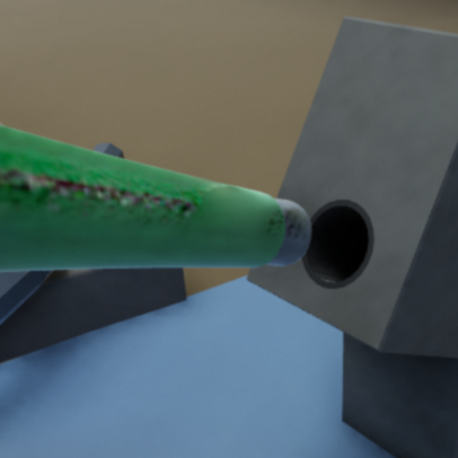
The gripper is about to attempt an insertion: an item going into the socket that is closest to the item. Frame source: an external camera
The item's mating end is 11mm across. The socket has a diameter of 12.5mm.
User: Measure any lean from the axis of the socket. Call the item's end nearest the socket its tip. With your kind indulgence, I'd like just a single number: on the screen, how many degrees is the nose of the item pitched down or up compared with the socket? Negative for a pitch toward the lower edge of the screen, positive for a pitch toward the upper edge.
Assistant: +6°
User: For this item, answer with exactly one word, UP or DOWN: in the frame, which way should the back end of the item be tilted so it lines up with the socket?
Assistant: UP
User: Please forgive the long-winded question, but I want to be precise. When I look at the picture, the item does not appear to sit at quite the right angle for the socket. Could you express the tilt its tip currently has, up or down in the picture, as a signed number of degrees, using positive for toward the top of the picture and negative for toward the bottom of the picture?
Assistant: +6°
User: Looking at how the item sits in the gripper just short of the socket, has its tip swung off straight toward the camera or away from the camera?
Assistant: Its tip has swung 6° away from the camera.
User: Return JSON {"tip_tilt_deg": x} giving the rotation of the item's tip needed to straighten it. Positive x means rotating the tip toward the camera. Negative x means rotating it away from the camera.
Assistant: {"tip_tilt_deg": 6}
